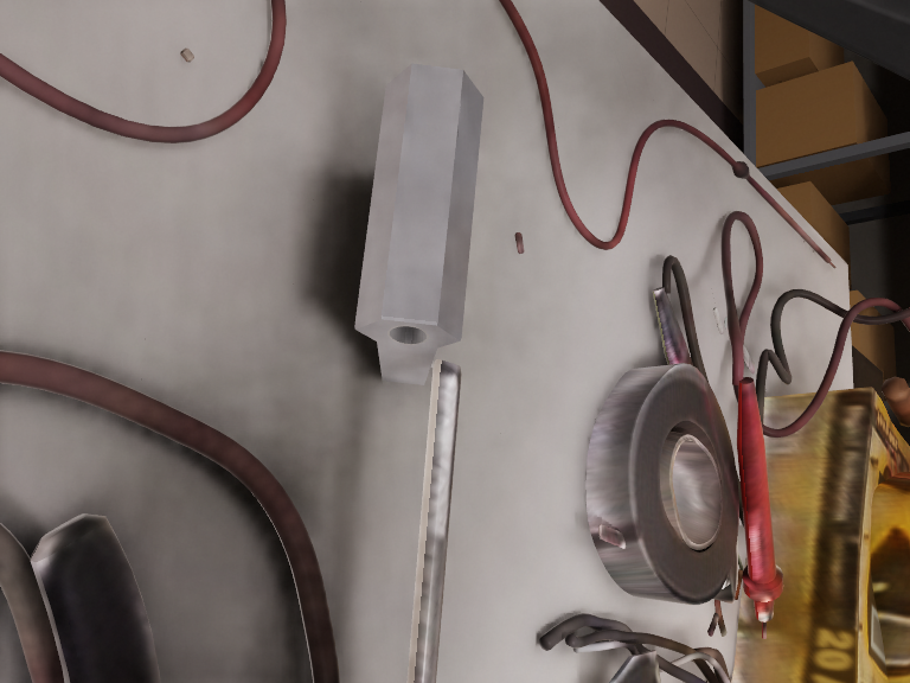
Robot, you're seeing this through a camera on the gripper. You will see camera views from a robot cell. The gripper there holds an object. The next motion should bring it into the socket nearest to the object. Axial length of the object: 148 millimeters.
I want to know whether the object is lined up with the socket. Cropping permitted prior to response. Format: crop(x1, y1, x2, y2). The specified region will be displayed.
crop(320, 270, 590, 540)
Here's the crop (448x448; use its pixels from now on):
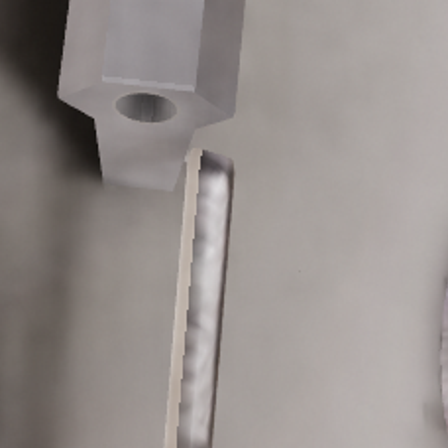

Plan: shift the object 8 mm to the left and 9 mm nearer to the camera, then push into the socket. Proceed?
Not yet. Swing the object's tail end 5° nearer to the camera, pivoting on its leading end. Then make that move, and push it straight in.

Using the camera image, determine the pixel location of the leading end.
[211, 148]

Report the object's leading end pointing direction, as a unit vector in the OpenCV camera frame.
[0.08, -0.98, 0.19]

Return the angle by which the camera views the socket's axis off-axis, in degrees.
74°

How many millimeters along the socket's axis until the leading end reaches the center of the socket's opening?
2 mm

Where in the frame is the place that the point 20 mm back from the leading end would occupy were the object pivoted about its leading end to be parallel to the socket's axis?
[195, 315]

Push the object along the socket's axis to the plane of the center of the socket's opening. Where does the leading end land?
[212, 135]
